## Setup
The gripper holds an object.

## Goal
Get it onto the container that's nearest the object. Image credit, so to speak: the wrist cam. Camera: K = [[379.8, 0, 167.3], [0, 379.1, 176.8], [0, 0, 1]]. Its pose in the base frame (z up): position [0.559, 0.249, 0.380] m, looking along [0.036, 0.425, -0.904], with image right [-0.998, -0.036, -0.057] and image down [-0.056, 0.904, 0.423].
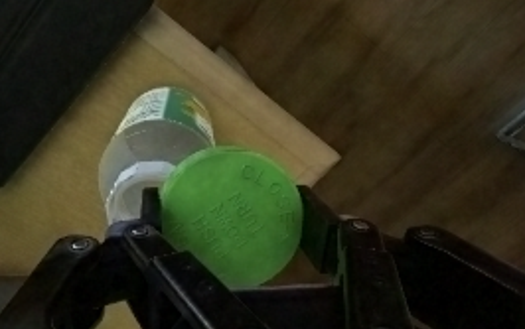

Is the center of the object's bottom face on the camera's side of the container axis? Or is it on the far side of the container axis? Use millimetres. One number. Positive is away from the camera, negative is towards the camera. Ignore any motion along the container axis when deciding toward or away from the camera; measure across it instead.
-22.4

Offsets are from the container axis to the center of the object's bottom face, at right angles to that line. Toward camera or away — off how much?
22.4 mm toward the camera.

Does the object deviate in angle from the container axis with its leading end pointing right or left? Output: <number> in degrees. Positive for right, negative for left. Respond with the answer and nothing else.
-5

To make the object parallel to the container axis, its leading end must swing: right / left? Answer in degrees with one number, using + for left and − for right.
-5

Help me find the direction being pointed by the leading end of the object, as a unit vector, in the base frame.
[0.09, 0.25, -0.96]

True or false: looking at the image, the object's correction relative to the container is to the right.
False

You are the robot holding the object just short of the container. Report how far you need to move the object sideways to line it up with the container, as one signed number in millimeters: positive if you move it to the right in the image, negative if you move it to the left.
-34.9 mm

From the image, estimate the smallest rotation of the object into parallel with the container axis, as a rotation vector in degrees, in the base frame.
[-15, 5, 0]

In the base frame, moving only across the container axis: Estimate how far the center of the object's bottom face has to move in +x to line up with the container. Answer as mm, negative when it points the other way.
+34.3

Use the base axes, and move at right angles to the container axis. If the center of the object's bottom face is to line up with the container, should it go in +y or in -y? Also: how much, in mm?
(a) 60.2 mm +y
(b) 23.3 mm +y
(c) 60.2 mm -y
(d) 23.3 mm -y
b

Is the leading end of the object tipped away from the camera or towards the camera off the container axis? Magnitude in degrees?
away, 15°

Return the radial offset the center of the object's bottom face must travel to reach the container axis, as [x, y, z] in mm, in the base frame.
[34.3, 23.3, 0.0]

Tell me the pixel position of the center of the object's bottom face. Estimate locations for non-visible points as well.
x=223, y=211

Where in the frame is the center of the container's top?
x=152, y=214

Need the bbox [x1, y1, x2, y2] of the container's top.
[105, 172, 199, 252]

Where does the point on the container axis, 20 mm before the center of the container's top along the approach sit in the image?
x=148, y=234

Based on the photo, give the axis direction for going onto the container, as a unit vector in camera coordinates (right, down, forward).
[0.06, -0.42, 0.90]

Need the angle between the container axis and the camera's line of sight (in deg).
31°

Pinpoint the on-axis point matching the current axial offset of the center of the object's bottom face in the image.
x=146, y=249

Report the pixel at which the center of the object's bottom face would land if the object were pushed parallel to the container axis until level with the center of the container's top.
x=218, y=180
